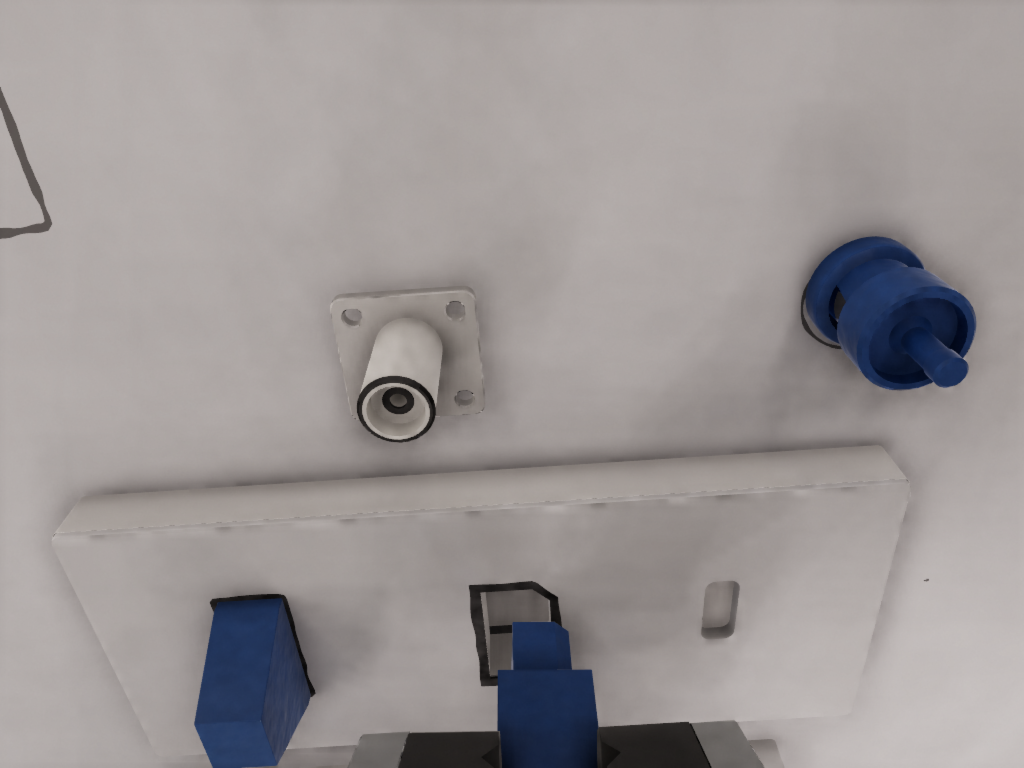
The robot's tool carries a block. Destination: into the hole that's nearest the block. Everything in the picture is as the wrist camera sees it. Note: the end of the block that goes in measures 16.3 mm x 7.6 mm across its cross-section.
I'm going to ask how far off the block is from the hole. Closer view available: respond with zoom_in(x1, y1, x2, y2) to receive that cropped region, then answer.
zoom_in(420, 480, 680, 740)
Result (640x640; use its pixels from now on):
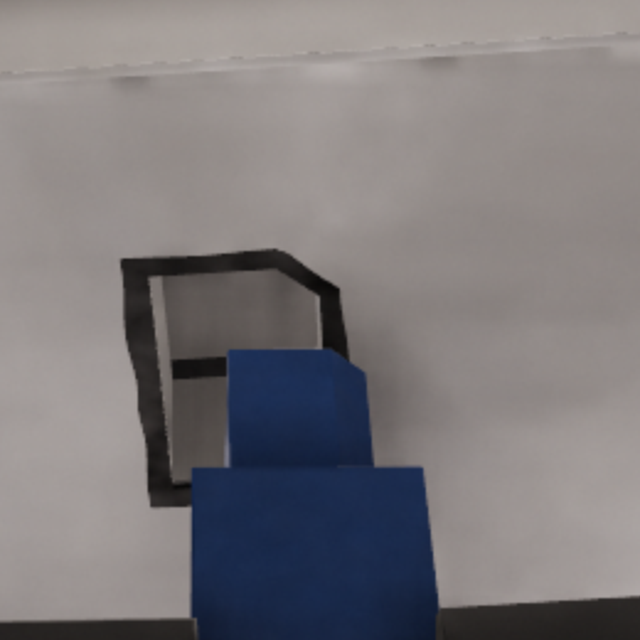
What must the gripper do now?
Swing the block's rear end 4 deg toward the viewer, pivoting on its leading end. Twist it 4 deg anticlockwise, as seen from its rear end. Move the block 2.7 mm to the left. Then push it straight in.
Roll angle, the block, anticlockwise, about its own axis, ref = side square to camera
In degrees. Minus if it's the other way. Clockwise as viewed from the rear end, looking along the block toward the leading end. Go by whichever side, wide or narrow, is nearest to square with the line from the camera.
-4
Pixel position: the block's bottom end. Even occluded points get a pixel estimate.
[292, 439]
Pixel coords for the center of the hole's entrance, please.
[242, 382]
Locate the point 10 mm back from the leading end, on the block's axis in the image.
[300, 606]
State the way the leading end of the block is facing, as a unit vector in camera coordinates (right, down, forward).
[-0.01, -0.57, 0.82]
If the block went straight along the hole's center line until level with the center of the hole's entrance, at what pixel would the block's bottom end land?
[287, 371]
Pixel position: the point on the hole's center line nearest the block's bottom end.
[245, 450]
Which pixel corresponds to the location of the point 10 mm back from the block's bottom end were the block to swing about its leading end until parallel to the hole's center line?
[303, 598]
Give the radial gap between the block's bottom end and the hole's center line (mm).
2.8 mm
